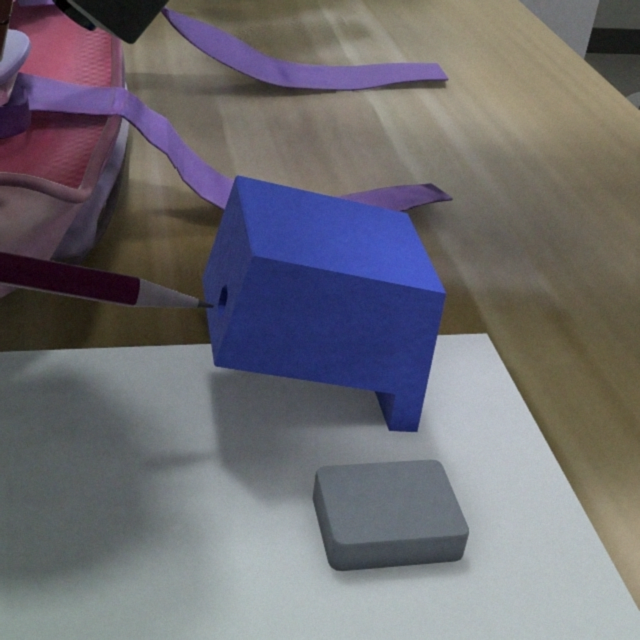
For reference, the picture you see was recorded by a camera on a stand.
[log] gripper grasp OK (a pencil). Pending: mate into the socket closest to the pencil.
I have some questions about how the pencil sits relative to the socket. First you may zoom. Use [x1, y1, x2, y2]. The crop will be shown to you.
[130, 250, 260, 380]
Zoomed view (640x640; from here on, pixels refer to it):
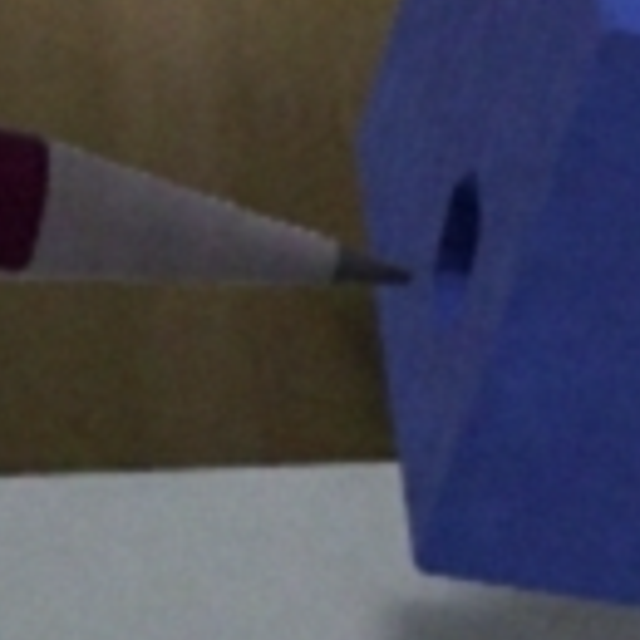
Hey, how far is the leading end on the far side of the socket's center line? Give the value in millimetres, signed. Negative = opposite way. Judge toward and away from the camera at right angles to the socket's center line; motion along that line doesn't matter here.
-1
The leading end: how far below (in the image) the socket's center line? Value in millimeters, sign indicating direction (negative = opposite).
2
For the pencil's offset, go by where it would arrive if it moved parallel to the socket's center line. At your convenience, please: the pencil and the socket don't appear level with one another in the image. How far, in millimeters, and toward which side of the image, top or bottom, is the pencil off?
Toward the bottom, 2 mm
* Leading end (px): (410, 277)
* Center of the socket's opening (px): (456, 250)
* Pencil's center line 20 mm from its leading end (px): (50, 212)
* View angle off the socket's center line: 76 degrees
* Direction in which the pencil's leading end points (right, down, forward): [0.92, 0.17, 0.36]
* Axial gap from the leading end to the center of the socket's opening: 3 mm
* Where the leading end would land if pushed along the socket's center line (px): (455, 285)
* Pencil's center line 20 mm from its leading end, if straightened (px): (49, 214)
